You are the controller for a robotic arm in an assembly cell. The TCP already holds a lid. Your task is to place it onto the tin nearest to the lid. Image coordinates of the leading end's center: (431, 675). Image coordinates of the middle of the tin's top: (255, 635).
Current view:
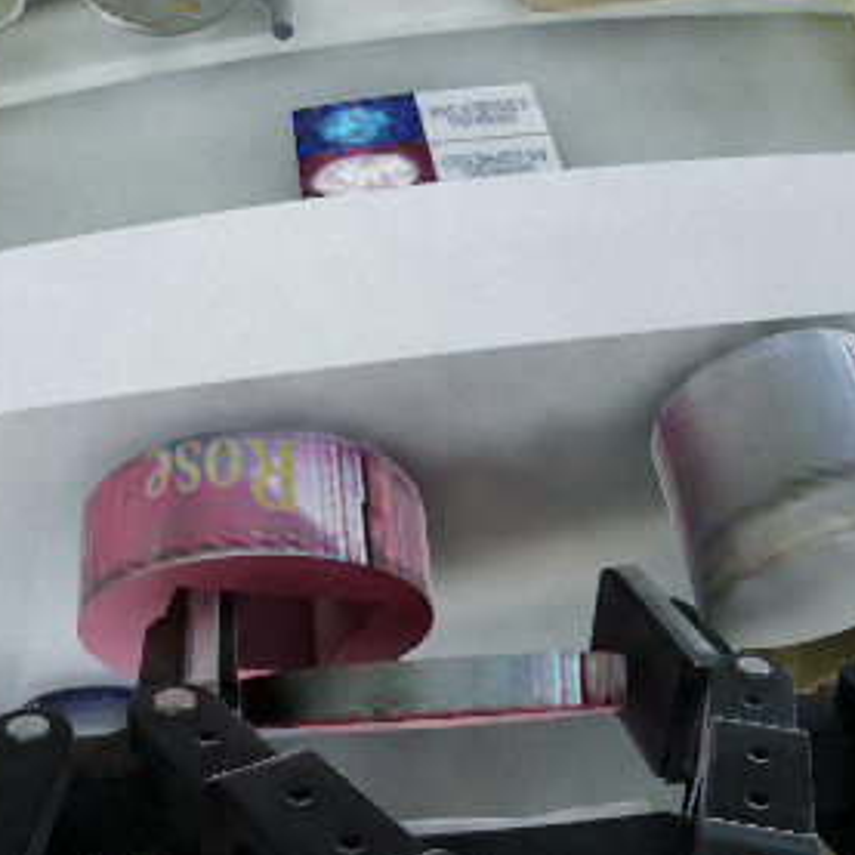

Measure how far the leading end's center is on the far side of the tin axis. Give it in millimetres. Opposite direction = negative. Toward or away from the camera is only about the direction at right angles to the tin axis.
-8.3
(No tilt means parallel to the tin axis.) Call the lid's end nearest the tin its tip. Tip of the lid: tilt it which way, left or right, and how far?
2° to the left
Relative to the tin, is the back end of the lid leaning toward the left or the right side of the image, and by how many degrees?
Toward the left side, 2 degrees
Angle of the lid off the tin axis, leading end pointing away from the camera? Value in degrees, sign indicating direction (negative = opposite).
-15
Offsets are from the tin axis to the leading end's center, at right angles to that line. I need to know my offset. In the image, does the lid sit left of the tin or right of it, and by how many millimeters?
Right of it, 30.4 mm
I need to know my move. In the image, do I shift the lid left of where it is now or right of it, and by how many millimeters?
Left of it, 30.4 mm
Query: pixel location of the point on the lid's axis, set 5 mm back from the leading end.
(433, 704)
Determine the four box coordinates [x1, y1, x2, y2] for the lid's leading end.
[237, 651, 623, 690]
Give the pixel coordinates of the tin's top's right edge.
(435, 620)
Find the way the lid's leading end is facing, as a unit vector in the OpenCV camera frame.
[-0.01, -0.96, 0.28]
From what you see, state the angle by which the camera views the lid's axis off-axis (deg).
86°
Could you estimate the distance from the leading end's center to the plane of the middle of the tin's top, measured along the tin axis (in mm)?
13.4 mm
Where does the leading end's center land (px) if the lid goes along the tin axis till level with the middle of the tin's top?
(423, 603)
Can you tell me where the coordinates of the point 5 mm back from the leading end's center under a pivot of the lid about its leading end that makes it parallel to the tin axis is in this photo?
(434, 703)
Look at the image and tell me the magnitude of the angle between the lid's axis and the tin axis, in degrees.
15°
